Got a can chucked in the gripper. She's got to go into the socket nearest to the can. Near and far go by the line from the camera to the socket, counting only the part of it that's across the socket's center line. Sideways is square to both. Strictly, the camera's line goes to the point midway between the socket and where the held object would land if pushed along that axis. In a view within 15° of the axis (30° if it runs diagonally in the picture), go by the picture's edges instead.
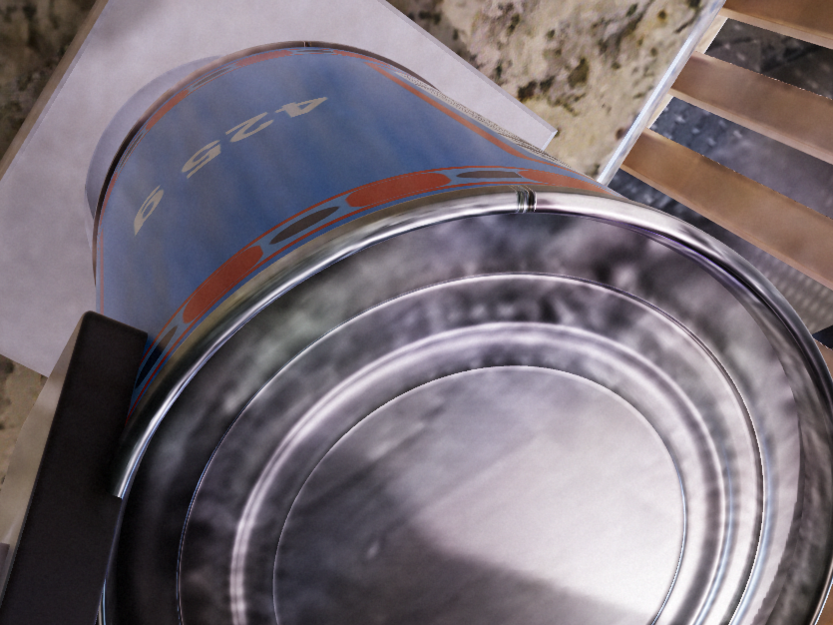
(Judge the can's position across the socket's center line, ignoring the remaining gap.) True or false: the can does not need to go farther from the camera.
False
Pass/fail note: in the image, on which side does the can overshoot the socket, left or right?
Right
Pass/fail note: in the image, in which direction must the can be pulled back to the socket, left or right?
Left
